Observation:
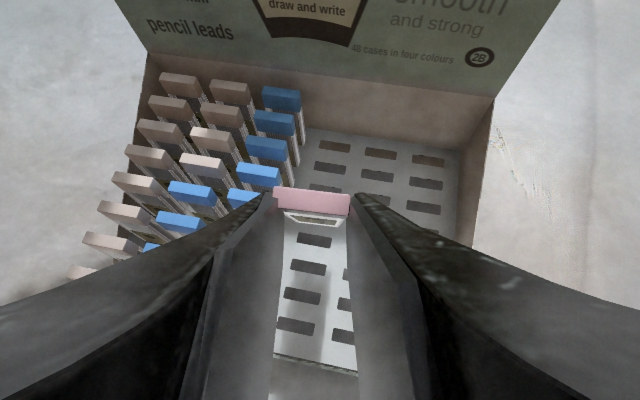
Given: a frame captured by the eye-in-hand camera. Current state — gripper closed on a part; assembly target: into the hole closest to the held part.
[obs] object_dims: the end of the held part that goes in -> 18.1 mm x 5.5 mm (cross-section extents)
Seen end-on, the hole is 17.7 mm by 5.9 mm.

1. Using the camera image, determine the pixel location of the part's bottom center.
(318, 218)

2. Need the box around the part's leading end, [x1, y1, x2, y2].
[296, 210, 340, 227]

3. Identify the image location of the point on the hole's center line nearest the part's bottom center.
(310, 218)

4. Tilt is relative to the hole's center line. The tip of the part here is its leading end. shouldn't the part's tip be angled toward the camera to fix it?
yes

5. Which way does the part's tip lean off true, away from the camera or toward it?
Away

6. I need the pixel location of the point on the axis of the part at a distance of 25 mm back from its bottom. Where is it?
(316, 214)

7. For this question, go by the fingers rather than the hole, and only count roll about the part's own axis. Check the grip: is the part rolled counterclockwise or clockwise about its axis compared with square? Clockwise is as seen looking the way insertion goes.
Clockwise

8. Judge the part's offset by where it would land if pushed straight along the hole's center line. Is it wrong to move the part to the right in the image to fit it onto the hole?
Yes

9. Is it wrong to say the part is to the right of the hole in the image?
No

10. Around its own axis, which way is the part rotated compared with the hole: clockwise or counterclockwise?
Counterclockwise

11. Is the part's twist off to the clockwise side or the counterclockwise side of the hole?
counterclockwise

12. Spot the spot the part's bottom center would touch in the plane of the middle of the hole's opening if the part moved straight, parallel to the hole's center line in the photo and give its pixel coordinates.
(320, 240)

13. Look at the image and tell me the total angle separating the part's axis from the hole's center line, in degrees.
17.4
